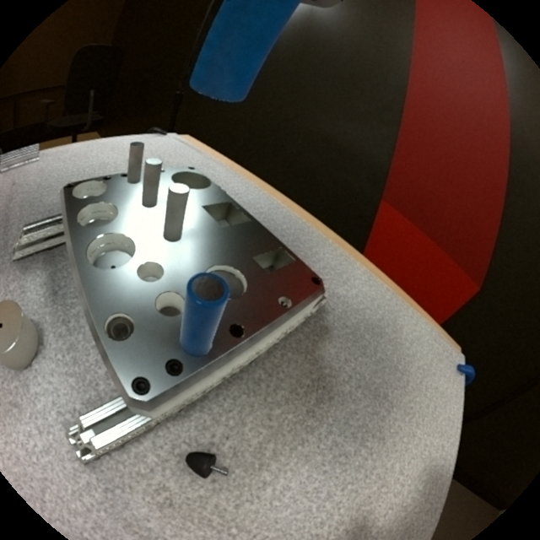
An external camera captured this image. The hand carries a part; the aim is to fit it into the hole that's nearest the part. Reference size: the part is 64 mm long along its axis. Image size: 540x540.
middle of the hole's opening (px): (170, 303)
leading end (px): (217, 90)
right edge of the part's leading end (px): (244, 99)
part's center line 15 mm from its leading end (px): (236, 48)
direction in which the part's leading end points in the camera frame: [-0.44, 0.47, 0.77]
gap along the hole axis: 117.6 mm
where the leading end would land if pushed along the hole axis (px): (174, 312)
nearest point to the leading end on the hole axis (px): (208, 88)
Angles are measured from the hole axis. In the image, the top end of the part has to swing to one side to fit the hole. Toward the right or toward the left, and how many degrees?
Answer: Toward the left, 3°
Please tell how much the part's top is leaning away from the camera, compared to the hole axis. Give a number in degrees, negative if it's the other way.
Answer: -15
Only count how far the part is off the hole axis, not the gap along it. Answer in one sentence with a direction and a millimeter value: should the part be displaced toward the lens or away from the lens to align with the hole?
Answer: It should be displaced 6.7 mm away from the lens.
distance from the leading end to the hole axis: 7.3 mm
